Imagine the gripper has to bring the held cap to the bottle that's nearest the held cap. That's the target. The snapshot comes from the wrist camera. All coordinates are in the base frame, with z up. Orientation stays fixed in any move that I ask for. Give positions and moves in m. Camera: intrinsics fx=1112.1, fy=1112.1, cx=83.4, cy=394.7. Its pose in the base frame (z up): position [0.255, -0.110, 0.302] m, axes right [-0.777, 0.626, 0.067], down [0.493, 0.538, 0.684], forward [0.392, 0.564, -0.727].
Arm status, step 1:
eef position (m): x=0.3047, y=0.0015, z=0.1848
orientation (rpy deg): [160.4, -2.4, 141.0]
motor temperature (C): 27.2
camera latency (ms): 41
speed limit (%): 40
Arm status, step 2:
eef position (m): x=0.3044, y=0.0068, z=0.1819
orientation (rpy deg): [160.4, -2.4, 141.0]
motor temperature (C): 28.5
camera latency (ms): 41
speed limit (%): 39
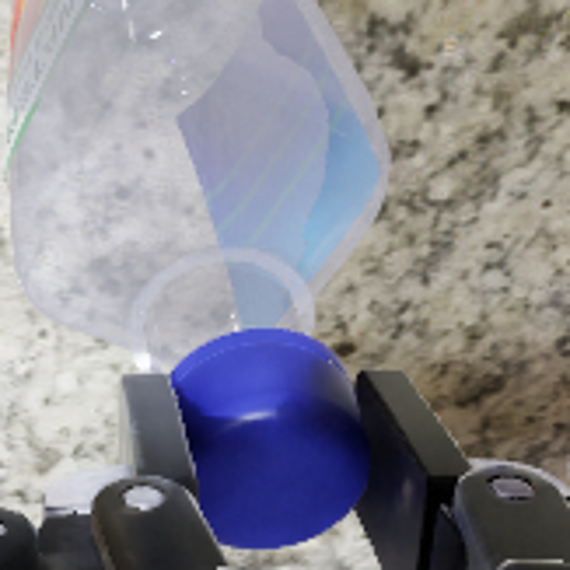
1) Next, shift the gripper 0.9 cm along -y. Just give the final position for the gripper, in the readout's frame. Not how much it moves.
x=0.3044, y=-0.0022, z=0.1819
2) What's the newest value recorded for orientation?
[160.4, -2.4, 141.0]
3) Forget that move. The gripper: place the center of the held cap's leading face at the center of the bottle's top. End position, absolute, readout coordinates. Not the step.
x=0.3063, y=0.0061, z=0.1758
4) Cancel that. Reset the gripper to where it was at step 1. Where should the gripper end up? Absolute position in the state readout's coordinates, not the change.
x=0.3047, y=0.0015, z=0.1848
